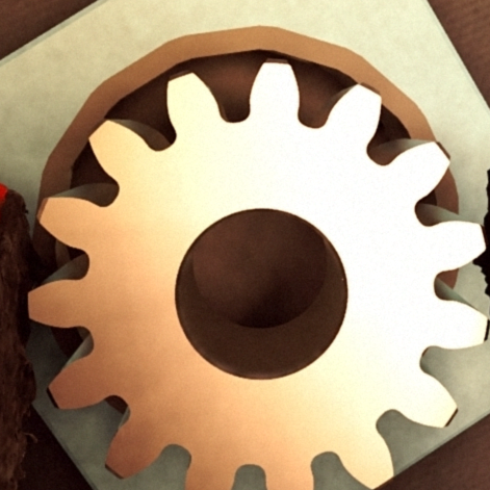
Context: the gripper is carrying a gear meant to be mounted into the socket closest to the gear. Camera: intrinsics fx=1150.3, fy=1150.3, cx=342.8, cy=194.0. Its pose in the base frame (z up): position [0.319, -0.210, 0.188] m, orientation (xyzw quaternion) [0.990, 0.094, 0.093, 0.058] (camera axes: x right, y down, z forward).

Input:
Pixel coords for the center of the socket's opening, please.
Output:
x=253, y=243
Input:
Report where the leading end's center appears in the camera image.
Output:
x=260, y=261
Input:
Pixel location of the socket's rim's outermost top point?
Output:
x=251, y=49
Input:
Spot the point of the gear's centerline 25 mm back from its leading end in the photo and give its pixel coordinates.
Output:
x=262, y=294
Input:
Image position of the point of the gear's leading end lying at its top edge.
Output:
x=258, y=71
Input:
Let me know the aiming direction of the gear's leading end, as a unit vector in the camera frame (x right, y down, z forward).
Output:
[-0.08, -0.06, 1.00]
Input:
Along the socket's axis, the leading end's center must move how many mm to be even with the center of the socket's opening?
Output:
Unclear when looking along the axis: roughly 0 to 15 mm. A look from the side would help.
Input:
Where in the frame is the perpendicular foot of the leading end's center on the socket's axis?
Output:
x=258, y=253
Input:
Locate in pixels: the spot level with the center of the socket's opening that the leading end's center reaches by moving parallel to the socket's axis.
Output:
x=254, y=251
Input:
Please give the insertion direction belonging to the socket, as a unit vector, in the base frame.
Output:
[0.00, 0.00, -1.00]
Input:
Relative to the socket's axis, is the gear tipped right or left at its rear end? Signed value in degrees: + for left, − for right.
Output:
+5
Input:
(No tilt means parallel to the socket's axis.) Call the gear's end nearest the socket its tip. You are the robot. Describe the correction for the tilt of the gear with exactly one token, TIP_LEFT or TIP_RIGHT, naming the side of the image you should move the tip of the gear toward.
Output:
TIP_LEFT
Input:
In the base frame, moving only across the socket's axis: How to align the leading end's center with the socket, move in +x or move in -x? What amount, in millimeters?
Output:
-x, 0.4 mm
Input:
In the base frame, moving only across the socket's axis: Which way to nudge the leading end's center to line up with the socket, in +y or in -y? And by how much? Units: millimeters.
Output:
+y, 0.9 mm
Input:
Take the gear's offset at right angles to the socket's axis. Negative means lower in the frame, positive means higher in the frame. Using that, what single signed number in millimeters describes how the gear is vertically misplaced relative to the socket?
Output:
-1.0 mm
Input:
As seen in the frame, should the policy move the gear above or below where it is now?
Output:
Above
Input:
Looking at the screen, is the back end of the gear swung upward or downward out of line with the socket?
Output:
upward
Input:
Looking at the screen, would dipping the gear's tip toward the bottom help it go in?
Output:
No
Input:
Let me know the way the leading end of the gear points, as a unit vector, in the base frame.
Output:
[0.11, -0.05, -0.99]
